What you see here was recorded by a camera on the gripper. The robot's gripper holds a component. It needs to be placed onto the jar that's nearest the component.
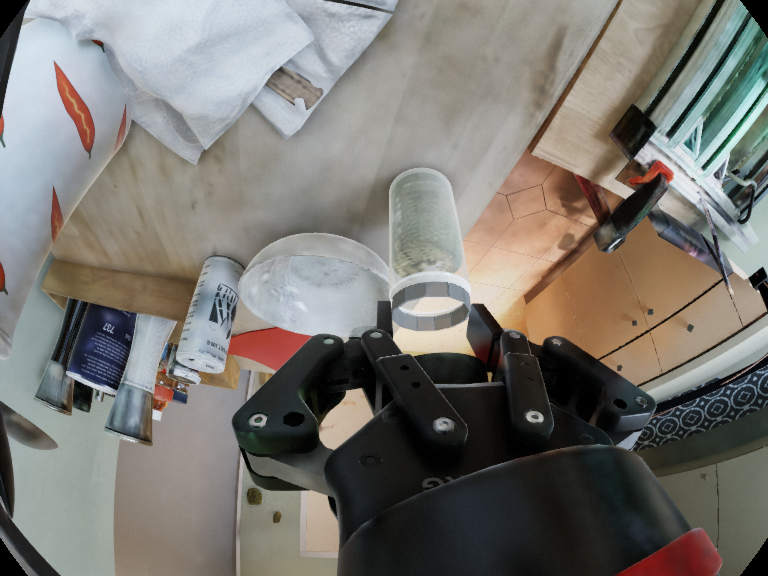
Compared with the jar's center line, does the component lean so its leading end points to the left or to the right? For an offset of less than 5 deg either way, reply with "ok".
ok

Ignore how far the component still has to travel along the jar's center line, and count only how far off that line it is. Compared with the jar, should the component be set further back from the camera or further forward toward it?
Further back

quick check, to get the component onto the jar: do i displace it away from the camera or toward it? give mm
away from the camera, 6.4 mm

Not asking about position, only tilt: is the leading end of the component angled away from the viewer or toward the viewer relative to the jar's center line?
away

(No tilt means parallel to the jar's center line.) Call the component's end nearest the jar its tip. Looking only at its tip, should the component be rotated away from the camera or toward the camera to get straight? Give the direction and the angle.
Toward the camera, 7°
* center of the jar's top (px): [431, 315]
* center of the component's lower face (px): [435, 375]
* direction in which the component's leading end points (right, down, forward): [0.01, -0.77, 0.63]
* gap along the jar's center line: 36.3 mm
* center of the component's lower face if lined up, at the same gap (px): [435, 379]
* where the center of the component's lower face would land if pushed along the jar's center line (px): [430, 310]
